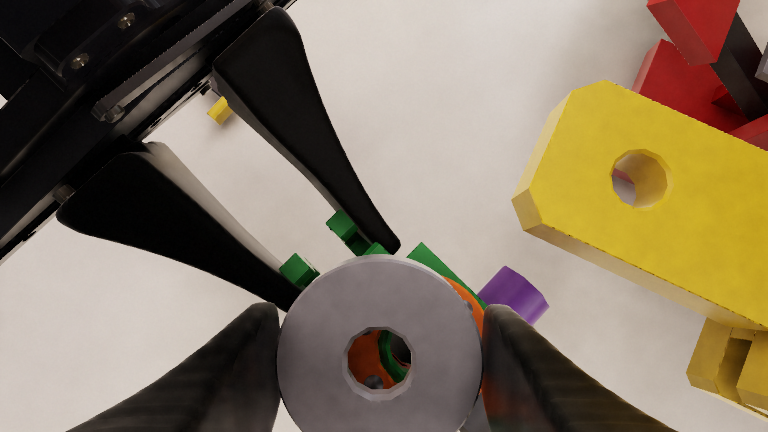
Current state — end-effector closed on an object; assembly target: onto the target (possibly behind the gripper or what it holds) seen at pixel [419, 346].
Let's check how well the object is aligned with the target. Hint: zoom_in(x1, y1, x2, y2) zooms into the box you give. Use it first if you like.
zoom_in(200, 22, 610, 432)
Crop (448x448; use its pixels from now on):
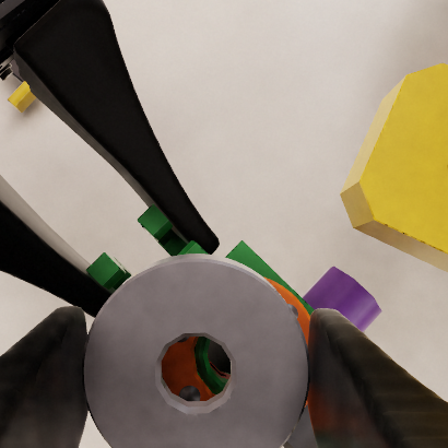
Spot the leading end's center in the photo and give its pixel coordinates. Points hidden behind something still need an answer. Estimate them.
(196, 357)
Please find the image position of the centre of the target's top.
(239, 354)
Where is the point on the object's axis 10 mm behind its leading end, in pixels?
(195, 372)
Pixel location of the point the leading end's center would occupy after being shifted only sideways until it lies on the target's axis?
(243, 358)
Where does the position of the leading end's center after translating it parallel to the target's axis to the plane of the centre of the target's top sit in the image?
(196, 353)
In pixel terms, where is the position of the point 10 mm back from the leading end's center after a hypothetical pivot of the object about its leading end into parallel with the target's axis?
(196, 362)
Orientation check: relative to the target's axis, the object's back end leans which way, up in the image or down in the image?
down
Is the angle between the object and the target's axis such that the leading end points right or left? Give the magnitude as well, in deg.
right, 1 deg
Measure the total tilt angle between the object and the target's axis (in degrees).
11 deg
